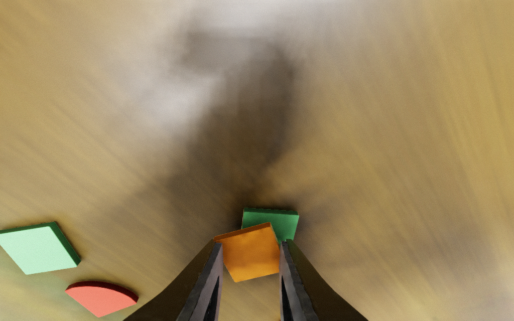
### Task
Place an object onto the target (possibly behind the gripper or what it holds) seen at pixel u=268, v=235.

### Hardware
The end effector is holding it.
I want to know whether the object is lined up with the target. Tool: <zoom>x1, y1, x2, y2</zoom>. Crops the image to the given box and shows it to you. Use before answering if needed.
<zoom>140, 141, 320, 321</zoom>
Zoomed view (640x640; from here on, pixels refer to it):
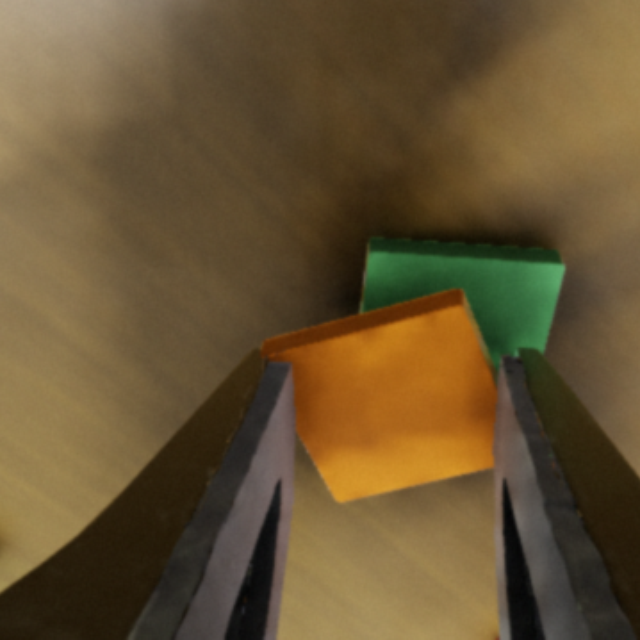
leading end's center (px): (396, 390)
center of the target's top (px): (454, 335)
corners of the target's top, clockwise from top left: (368, 252), (567, 264), (530, 409), (349, 401)
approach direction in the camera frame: [-0.06, -0.42, 0.90]
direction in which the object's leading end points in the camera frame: [0.02, -0.41, 0.91]
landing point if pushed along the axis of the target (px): (394, 341)
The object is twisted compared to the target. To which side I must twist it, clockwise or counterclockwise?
Clockwise
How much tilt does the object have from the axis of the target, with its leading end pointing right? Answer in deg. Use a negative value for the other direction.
5
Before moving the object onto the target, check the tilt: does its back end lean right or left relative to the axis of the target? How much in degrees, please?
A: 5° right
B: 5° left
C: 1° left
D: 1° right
B
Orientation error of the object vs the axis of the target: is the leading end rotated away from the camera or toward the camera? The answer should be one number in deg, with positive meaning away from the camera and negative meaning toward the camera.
1
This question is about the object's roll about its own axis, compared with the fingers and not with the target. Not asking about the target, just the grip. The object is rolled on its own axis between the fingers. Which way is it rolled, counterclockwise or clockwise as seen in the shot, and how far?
Counterclockwise, 21°
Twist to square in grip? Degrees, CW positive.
+21°
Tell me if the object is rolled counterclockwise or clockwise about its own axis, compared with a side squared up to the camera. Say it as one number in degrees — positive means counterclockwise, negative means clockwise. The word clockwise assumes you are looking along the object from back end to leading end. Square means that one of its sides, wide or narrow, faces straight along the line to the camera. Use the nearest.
23
